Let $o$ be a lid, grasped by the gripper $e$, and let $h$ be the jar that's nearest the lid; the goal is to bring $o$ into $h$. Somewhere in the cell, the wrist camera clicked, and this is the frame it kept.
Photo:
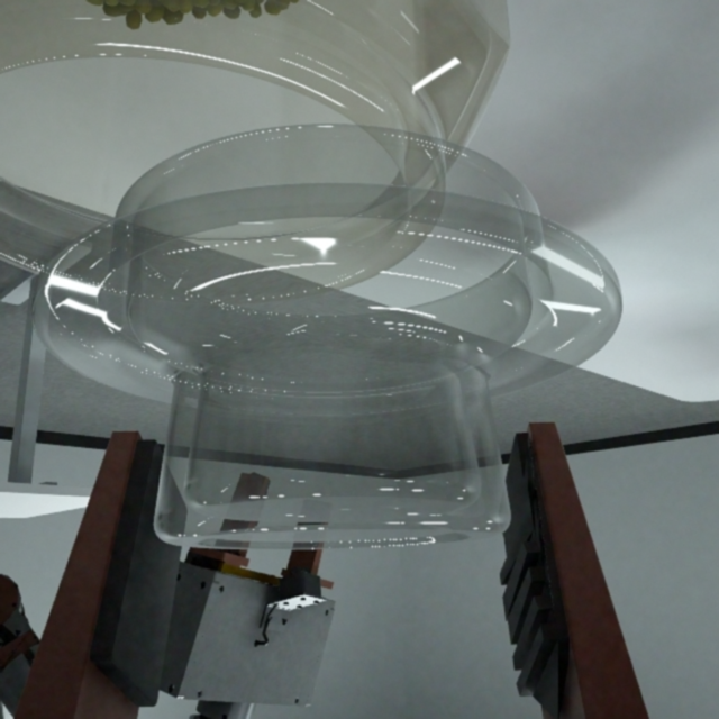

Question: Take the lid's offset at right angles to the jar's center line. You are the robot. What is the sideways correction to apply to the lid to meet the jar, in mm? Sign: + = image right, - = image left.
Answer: -27.3 mm
